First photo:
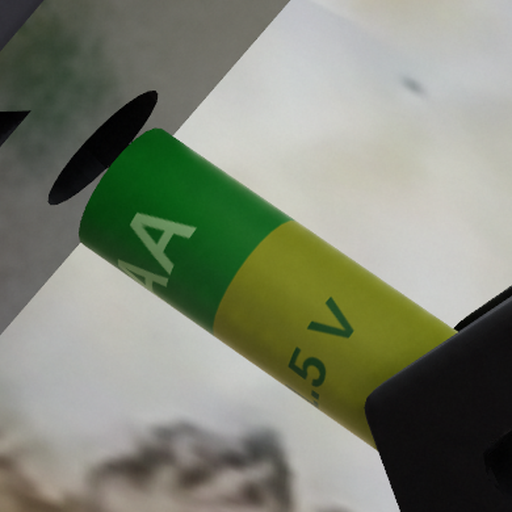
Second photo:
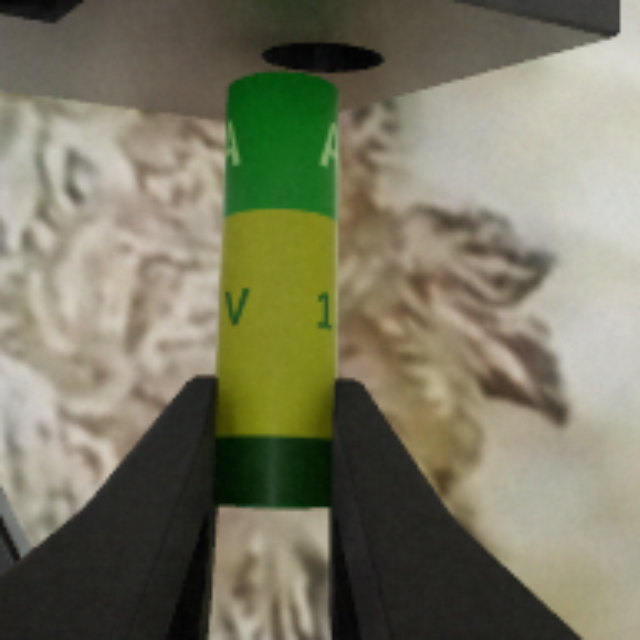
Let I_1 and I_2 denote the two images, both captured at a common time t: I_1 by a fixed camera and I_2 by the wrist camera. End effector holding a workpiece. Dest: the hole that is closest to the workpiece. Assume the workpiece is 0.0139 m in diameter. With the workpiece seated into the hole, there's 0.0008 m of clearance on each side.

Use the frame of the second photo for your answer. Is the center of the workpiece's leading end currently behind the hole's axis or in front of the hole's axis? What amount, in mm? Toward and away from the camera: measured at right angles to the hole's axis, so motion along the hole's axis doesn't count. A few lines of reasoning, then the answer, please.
The second photo: leading end at [283, 83], hole at [322, 58]
The first photo: leading end at [111, 179], hole at [103, 148]
Let g be the gap along the axis, d the offset away from the second photo's camera, and s the offset to the right in the second photo
s ≈ -4.8 mm
In the second photo it looks 3.3 mm out along the axis: 0.97 g + 0.24 d = 3.3
In the first photo it looks 1.7 mm across the axis (down is positive): 0.73 d - 0.68 s = 1.7
Solving: g = 3.9 mm, d = -2.1 mm
Answer: 2.1 mm in front

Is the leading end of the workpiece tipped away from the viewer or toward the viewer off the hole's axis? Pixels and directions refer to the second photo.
Away
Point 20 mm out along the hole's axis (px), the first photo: [244, 283]
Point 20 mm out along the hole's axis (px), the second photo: [316, 214]
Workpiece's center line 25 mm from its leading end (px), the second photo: [278, 280]
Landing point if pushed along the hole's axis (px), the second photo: [285, 52]
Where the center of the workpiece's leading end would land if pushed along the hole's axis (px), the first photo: [83, 152]

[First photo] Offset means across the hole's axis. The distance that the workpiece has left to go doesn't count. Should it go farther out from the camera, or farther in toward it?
Farther out from the camera, 5.0 mm.

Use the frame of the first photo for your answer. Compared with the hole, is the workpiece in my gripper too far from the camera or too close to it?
It's too close to the camera.
